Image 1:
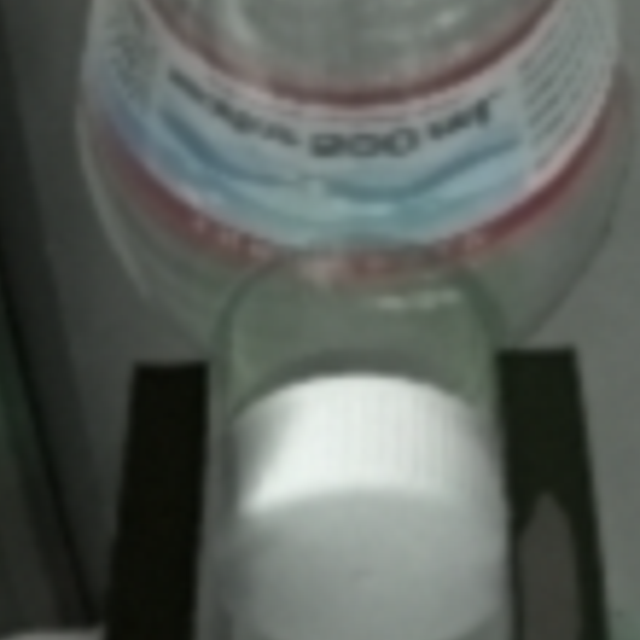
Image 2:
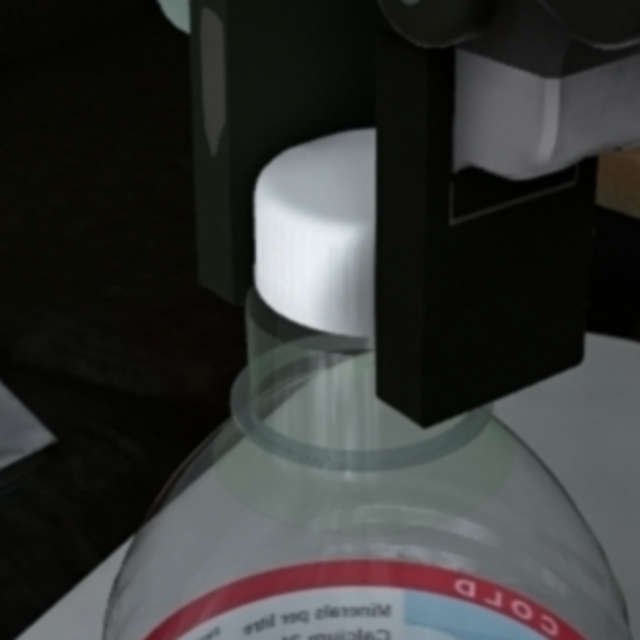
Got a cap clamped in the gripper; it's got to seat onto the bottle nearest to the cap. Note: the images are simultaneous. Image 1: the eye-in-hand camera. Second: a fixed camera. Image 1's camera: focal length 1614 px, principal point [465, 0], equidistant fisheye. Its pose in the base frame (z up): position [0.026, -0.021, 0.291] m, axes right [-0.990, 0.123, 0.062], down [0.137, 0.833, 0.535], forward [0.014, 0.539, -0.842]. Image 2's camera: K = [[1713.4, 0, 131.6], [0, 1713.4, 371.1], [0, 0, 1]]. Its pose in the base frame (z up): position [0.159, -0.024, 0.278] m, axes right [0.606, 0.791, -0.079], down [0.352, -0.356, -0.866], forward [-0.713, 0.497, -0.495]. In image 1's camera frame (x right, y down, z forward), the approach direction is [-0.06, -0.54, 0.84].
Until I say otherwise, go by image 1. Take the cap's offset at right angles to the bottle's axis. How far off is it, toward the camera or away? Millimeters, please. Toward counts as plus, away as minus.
-3.4 mm
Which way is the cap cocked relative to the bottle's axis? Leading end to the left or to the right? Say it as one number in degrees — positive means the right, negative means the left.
1
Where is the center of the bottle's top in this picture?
[359, 354]
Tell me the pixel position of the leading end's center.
[361, 481]
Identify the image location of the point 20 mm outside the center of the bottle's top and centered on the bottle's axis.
[362, 518]
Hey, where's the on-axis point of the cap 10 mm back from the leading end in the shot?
[362, 569]
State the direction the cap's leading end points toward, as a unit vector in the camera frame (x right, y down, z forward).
[-0.05, -0.54, 0.84]
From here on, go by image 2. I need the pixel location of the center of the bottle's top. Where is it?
[360, 390]
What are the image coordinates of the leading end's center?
[385, 273]
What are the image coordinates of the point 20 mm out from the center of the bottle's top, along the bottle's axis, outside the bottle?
[358, 220]
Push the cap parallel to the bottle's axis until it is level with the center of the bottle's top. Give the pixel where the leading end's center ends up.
[386, 380]
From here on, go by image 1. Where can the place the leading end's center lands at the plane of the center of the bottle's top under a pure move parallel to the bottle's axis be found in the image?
[359, 379]
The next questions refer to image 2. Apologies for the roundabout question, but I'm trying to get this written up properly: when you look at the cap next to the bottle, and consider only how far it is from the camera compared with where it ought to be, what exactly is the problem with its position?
It's too far from the camera
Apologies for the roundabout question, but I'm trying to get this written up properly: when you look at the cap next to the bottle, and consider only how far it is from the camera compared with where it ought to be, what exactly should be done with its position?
Move it closer to the camera
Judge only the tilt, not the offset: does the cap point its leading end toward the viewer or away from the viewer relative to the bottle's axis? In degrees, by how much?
Away, 1°
